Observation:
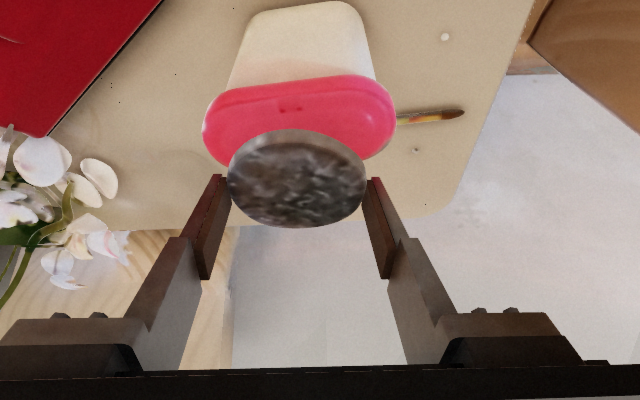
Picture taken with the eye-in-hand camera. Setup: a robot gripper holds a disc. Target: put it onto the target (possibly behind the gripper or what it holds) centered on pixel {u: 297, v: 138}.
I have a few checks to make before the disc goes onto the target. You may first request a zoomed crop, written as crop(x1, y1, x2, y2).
crop(130, 0, 520, 390)
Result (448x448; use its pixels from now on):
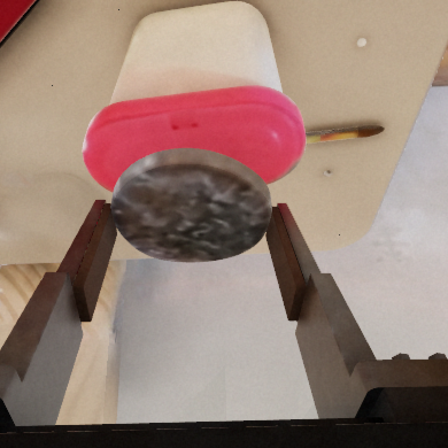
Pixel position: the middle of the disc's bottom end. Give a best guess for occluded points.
(191, 207)
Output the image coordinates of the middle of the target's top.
(192, 158)
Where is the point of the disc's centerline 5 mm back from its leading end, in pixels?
(190, 217)
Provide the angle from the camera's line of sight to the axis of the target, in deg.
40
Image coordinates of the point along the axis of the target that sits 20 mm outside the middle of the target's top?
(190, 190)
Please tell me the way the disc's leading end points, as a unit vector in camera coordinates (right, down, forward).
[-0.02, -0.83, 0.56]
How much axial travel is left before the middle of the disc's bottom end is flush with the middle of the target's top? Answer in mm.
30 mm
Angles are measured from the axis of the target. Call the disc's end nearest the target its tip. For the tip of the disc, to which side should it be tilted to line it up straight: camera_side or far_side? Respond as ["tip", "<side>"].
["tip", "far_side"]
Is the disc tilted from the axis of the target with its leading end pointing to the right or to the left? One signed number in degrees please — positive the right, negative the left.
-1
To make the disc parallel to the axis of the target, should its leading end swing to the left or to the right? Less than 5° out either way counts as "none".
none
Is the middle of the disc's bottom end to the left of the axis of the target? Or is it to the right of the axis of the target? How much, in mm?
0 mm
